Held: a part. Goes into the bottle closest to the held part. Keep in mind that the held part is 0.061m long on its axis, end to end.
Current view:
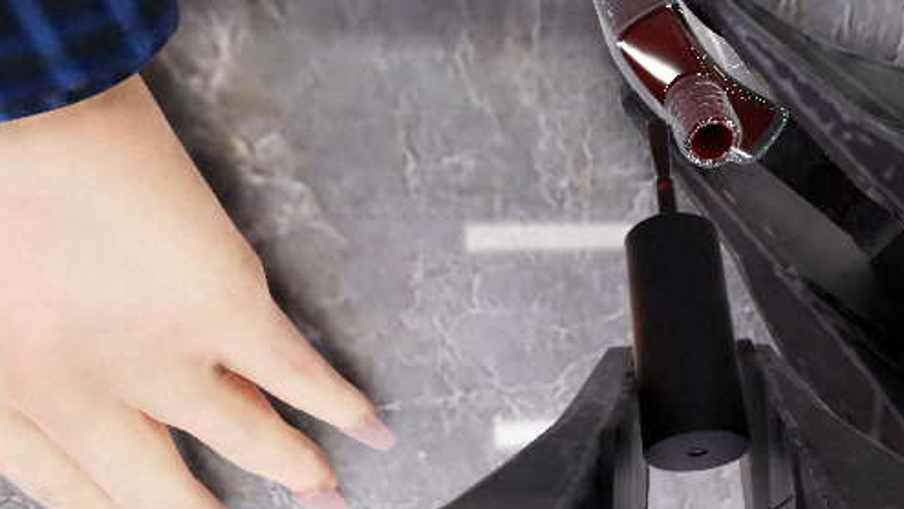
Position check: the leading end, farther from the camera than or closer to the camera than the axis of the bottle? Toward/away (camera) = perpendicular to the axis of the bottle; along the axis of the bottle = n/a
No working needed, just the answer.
Closer
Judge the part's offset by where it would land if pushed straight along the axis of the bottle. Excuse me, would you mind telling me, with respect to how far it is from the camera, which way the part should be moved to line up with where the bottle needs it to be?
Farther from the camera
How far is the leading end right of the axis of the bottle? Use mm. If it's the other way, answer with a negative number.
-8.2
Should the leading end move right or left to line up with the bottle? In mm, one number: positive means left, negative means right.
-8.2
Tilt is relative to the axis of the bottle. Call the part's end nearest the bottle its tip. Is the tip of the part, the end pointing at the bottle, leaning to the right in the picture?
Yes
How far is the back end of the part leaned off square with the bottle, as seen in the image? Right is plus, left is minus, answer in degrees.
-8°
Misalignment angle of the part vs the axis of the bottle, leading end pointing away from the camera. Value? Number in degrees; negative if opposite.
-14
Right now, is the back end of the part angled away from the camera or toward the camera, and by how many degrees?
Away from the camera, 14 degrees
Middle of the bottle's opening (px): (712, 142)
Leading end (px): (656, 122)
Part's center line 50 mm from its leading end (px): (687, 382)
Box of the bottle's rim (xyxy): [692, 124, 732, 159]
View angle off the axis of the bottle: 35°
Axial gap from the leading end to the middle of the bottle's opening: 1.3 mm
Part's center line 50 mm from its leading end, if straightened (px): (715, 320)
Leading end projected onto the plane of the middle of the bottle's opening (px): (655, 118)
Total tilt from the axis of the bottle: 16°
